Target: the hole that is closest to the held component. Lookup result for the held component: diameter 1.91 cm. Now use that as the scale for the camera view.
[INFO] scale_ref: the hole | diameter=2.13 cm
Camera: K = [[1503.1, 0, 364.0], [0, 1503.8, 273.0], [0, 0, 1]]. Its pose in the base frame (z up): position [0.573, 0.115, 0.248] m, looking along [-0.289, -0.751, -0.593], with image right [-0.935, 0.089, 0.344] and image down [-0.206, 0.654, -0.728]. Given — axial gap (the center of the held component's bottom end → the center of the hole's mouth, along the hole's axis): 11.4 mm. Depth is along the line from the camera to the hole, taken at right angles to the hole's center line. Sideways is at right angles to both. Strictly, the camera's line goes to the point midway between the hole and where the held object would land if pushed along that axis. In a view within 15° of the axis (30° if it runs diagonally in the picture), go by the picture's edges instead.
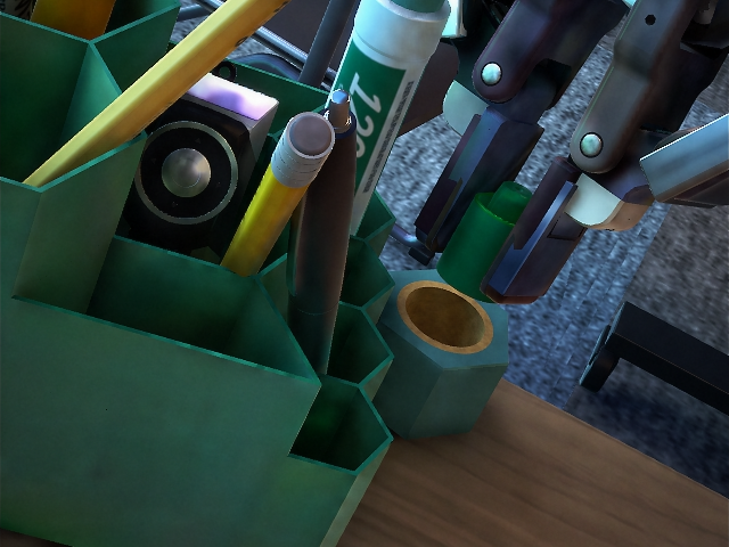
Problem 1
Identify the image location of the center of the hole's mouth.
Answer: [445, 316]

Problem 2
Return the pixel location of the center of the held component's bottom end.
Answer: [471, 281]

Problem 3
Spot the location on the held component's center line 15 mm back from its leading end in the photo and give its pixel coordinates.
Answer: [497, 230]

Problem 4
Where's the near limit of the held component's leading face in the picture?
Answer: [464, 295]

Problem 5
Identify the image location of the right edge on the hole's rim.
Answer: [483, 336]

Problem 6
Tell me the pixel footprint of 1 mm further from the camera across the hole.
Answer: 2.4

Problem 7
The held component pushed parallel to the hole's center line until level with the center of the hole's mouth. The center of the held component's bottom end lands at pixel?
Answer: [453, 315]

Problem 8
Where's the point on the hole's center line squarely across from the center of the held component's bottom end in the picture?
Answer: [463, 283]

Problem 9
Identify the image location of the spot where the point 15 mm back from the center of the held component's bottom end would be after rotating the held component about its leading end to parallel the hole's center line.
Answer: [495, 236]

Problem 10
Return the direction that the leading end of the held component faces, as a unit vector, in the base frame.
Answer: [0.09, 0.21, -0.97]

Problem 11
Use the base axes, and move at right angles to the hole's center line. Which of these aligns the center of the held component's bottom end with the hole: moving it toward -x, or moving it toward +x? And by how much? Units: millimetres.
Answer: 2.3 mm +x

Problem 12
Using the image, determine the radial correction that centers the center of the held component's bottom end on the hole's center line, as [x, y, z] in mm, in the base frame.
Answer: [2.3, 1.1, 0.0]

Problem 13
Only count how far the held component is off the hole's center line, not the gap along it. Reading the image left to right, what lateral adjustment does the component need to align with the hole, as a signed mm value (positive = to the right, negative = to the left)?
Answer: -1.6 mm

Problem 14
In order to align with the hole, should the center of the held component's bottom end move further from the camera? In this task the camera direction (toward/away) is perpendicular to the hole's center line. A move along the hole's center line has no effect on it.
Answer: No

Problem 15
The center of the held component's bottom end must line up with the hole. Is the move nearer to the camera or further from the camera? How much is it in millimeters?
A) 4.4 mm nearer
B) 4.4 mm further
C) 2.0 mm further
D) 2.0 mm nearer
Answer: D

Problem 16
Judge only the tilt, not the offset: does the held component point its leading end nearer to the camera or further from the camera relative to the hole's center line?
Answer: Nearer

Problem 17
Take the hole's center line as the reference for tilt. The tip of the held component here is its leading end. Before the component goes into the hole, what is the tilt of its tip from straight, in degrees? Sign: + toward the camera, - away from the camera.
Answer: +13°
